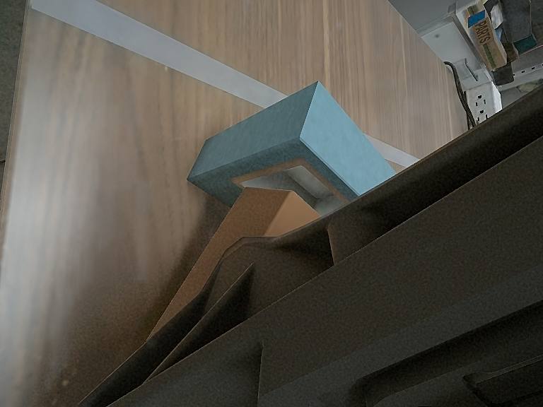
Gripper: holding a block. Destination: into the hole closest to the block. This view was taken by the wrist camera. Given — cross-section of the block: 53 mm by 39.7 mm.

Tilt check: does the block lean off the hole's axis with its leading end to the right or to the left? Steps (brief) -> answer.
Leading end at (302, 218)
10 mm back along its center line: (292, 235)
If it were straight, that would be at (297, 236)
The difference has a component of 4.7 px to the left
At about 2.08 px/mm, that's 4.7 / 2.08 = 2.3 mm
Its tail end leans asin(2.3 / 10) = 13° that way, so its leading end points to the right
So: Right
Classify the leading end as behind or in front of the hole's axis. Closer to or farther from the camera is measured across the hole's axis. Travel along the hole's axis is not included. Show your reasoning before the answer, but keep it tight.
Leading end at (302, 218), hole at (304, 205)
Gap along the axis ≈ 10.0 mm
Pushed straight in, it lands at (307, 200)
Its miss has a component of 4.9 px toward the viewer
Scale that way ≈ 0.86 px/mm
Offset = 4.9 / 0.86 = 5.7 mm
So: In front
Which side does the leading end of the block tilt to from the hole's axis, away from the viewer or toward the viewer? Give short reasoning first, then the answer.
If it were straight, the block would be seen about 67° from end-on
It's seen about 75° from end-on
Its tail end leans 75 - 67 = 8° away from the viewer, so its leading end points toward the viewer
So: Toward
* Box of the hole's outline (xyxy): [238, 165, 371, 231]
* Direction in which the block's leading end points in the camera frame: [0.50, -0.83, 0.24]
